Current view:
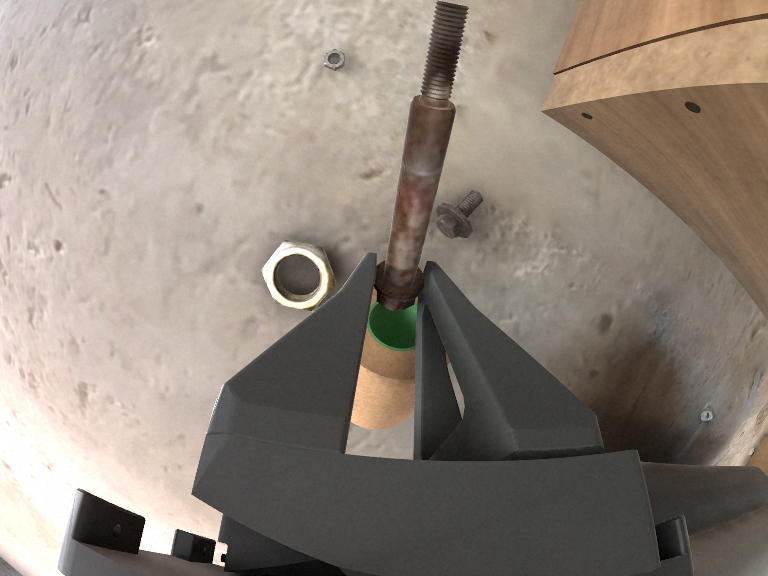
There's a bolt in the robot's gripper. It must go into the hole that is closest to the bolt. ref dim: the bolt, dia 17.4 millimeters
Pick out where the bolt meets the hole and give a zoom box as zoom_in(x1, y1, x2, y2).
zoom_in(280, 170, 520, 410)
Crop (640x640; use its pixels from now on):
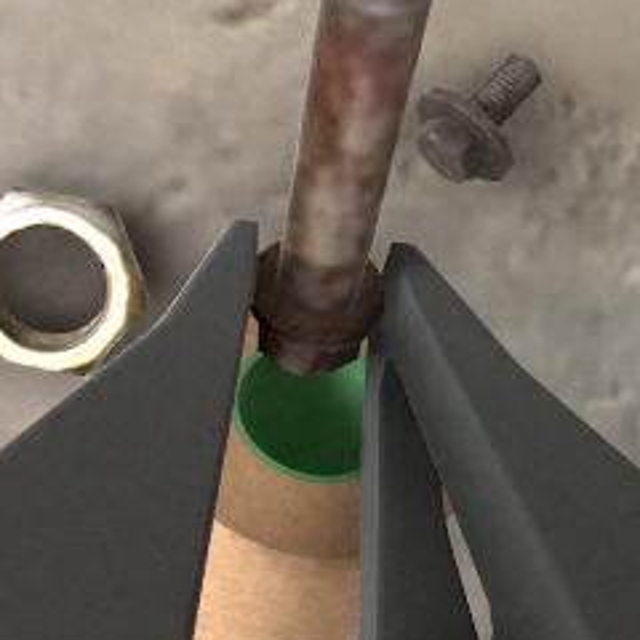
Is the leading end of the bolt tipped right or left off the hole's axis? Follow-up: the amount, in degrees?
right, 4°
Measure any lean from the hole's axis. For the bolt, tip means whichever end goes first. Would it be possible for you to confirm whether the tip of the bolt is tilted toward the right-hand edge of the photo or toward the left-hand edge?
It is tilted toward the right-hand edge.
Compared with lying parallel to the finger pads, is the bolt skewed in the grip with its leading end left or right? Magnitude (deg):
right, 2°
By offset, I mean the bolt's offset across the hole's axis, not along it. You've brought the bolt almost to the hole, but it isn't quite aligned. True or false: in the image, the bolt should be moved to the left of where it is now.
False
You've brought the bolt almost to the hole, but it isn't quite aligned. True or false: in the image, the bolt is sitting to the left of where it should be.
True
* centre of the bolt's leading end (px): (307, 337)
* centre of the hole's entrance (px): (317, 406)
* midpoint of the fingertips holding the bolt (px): (315, 268)
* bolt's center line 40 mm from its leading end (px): (357, 88)
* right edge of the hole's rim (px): (392, 432)
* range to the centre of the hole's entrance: 13.2 cm
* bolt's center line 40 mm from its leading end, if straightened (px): (384, 90)
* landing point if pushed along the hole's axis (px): (287, 397)
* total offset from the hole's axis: 4.4 mm
